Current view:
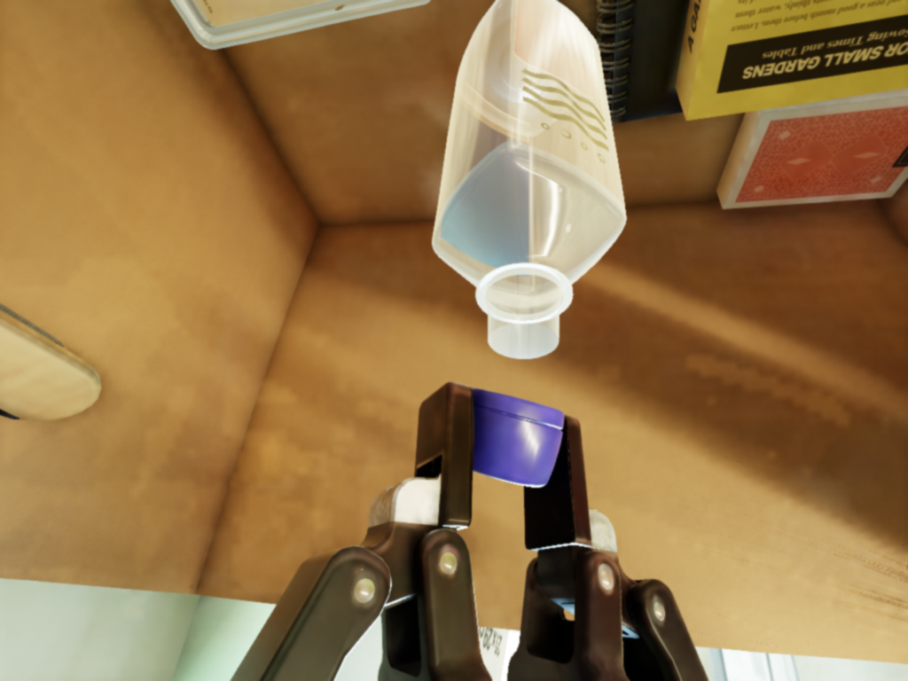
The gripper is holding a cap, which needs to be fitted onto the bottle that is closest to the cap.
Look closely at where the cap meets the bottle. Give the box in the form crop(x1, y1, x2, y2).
crop(420, 280, 670, 530)
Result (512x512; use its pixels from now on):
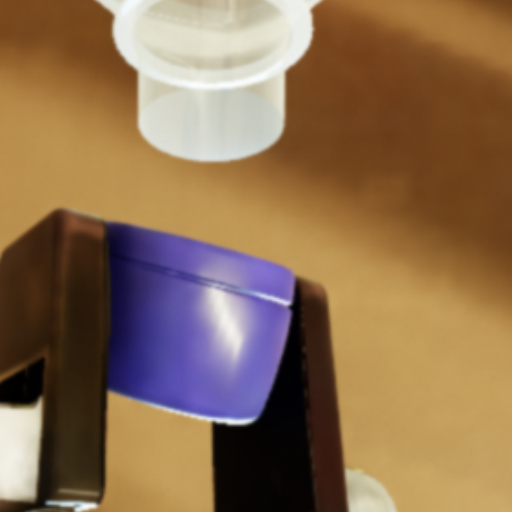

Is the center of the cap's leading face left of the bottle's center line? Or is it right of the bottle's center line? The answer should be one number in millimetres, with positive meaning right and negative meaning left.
-2.2

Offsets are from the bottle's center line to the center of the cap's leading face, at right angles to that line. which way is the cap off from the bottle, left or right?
left

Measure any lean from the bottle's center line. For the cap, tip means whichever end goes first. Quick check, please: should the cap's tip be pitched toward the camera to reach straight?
No

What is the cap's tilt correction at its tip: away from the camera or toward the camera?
The tip needs 20° away from the camera.

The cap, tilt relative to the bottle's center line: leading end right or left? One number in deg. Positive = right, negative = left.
13

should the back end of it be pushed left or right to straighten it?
right
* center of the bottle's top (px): (210, 126)
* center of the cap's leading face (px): (193, 245)
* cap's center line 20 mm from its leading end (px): (160, 381)
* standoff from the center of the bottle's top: 20.6 mm
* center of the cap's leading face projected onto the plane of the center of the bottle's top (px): (195, 126)
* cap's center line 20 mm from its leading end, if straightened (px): (191, 381)
